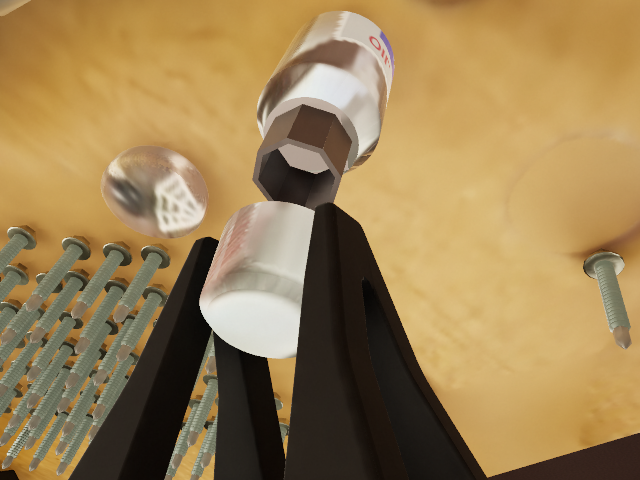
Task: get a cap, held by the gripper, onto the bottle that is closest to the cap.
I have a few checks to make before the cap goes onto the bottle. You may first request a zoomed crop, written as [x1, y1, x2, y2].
[170, 90, 460, 380]
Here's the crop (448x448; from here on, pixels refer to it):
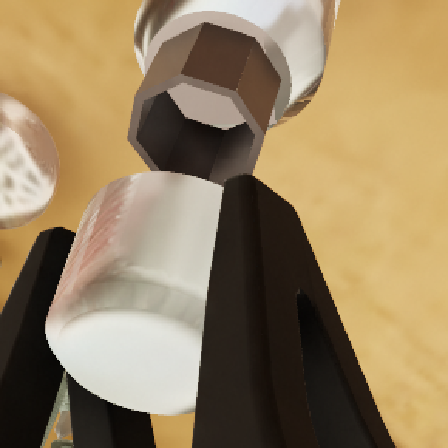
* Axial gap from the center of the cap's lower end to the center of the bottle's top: 19.9 mm

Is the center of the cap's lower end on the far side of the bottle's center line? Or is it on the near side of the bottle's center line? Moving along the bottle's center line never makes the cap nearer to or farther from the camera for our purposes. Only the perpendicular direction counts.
Far side
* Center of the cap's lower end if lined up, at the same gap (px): x=161, y=220
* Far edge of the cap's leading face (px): x=156, y=298
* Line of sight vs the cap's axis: 49°
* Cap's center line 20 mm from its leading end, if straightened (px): x=139, y=351
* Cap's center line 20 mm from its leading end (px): x=145, y=361
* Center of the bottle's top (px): x=194, y=137

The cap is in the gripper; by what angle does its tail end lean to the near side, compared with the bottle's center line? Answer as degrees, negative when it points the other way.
-5

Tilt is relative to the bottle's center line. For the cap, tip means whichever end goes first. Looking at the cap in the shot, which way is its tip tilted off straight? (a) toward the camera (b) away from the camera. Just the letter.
a

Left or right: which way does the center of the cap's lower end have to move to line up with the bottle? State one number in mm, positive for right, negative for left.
-3.3

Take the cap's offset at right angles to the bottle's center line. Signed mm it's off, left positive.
-3.3 mm
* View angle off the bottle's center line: 37°

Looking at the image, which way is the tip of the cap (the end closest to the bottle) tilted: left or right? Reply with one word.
left

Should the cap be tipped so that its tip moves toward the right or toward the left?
Its tip should move toward the right.
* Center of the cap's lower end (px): x=178, y=243
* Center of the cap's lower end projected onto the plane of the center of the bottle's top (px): x=209, y=158
